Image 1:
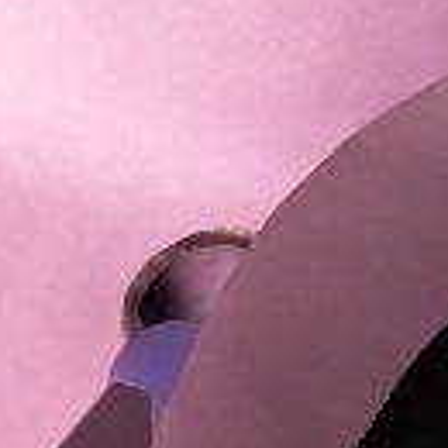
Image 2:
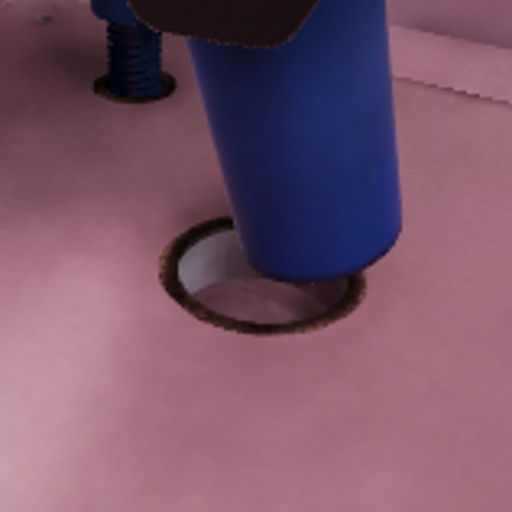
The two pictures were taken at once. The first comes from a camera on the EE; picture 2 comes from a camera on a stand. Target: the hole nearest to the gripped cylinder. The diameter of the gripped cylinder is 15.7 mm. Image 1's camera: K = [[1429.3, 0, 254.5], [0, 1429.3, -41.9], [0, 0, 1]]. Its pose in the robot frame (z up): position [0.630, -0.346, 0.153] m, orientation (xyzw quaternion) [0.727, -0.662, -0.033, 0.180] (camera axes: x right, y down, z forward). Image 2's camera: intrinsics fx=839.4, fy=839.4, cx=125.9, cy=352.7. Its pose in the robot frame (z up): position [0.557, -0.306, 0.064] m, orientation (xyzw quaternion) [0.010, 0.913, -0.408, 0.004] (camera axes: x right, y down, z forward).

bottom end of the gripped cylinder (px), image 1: (176, 389)
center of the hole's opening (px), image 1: (216, 316)
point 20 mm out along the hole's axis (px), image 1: (247, 419)
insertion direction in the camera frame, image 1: [-0.19, -0.31, 0.93]
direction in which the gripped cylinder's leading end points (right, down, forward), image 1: [-0.13, -0.02, 0.99]
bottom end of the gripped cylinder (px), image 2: (319, 231)
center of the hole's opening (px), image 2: (262, 269)
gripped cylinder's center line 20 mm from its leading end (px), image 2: (287, 46)
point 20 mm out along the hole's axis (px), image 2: (282, 97)
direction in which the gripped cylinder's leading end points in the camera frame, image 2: [0.29, 0.65, 0.70]
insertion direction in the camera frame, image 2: [0.02, 0.75, 0.67]
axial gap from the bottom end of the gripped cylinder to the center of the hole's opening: 0.009 m
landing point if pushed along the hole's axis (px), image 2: (308, 299)
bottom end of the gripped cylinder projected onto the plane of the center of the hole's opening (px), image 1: (166, 346)
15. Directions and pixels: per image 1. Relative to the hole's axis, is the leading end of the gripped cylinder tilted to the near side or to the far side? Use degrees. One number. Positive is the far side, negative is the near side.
+17
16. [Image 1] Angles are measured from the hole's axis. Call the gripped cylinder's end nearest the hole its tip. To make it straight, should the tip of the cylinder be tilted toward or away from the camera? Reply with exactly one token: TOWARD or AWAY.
TOWARD
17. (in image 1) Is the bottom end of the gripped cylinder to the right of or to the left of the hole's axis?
left
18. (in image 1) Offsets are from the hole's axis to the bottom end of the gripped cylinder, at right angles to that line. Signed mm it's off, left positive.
6 mm
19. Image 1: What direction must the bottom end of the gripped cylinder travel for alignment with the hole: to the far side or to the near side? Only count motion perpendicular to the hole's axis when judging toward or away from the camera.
near side
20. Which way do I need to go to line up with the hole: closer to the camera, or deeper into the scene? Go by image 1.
Closer to the camera.
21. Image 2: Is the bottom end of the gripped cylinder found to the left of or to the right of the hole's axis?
right
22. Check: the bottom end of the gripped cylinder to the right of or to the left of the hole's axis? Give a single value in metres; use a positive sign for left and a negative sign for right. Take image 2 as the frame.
-0.005
